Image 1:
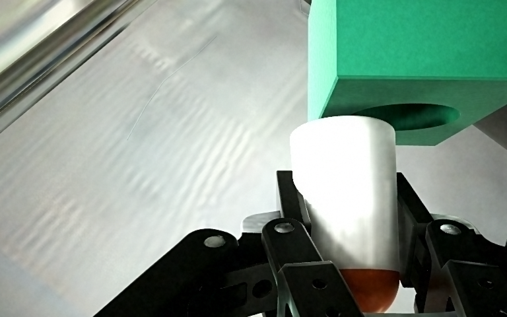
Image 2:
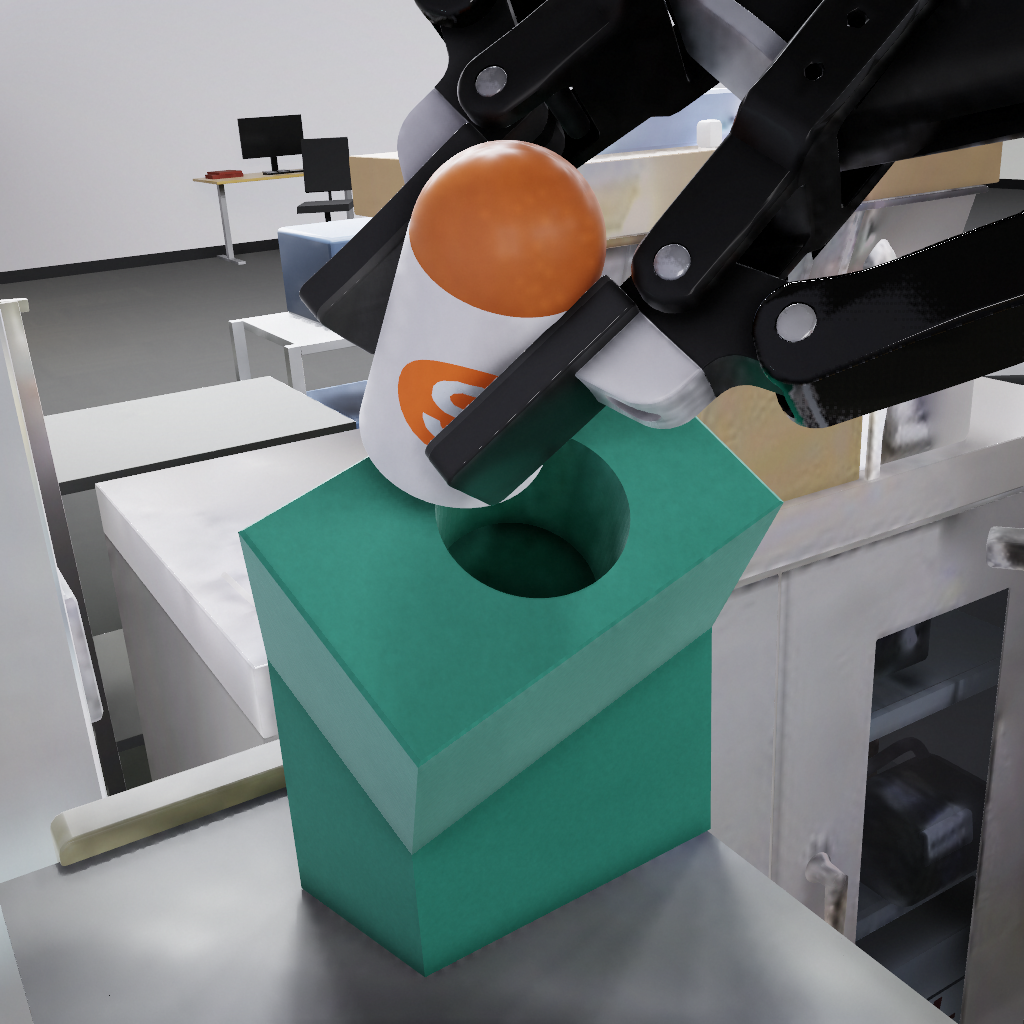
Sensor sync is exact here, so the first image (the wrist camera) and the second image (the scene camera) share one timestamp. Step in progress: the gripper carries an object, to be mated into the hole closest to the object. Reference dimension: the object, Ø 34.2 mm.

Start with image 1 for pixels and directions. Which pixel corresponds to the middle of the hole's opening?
[402, 118]
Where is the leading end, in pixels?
[341, 134]
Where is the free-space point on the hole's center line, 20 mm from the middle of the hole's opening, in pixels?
[404, 179]
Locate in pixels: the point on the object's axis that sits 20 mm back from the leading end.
[344, 193]
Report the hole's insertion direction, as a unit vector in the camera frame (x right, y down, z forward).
[0.02, -0.99, 0.17]
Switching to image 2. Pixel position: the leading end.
[453, 432]
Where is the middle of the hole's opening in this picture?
[533, 510]
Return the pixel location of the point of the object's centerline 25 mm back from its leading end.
[480, 337]
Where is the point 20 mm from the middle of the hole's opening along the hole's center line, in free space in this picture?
[546, 447]
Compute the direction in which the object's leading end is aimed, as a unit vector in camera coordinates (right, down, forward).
[-0.22, 0.56, 0.80]
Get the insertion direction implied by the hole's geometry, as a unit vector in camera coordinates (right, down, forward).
[-0.09, 0.51, 0.86]
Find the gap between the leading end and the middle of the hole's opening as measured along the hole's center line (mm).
5
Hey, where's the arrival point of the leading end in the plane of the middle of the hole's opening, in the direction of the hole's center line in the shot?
[452, 447]
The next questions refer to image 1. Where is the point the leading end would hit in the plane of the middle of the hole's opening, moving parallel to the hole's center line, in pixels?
[341, 120]
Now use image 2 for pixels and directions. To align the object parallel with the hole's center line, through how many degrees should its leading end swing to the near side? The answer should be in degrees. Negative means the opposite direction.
-5
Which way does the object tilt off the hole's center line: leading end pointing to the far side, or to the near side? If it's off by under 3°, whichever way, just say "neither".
near side
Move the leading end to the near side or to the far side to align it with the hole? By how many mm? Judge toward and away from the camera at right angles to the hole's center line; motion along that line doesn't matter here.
11 mm to the near side
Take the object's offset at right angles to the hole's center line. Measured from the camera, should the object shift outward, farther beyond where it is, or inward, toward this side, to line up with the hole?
Inward
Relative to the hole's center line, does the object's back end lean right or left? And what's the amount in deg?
7° right
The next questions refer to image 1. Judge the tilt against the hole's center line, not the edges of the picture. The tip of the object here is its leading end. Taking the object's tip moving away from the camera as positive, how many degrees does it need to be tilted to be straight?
-8°
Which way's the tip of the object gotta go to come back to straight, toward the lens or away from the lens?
Toward
